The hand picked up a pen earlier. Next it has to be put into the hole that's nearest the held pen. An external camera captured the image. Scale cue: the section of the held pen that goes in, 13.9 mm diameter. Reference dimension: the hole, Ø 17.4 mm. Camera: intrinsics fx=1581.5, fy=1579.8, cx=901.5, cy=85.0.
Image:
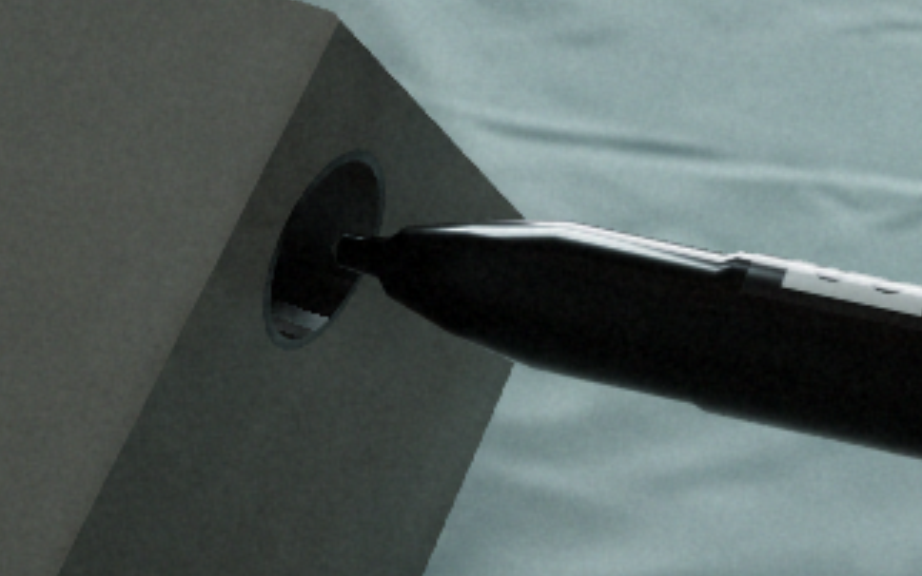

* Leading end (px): (330, 247)
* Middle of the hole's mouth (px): (327, 249)
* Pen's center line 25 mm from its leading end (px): (587, 302)
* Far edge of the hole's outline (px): (364, 262)
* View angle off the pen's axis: 67°
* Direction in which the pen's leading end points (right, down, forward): [-0.98, -0.19, 0.09]
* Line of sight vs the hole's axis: 65°
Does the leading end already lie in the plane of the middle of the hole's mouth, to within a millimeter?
Yes
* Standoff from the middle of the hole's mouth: 0 mm
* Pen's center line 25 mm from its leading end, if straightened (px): (575, 333)
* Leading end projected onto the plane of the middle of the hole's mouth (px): (328, 246)
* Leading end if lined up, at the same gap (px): (330, 250)
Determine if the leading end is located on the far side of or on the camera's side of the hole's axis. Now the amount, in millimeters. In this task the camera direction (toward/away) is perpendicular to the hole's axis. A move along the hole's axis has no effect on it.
0 mm
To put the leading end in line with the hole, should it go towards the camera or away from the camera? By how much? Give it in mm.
0 mm
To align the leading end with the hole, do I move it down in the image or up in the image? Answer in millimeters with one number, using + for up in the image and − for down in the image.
0
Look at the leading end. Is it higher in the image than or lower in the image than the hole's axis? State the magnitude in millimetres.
0 mm
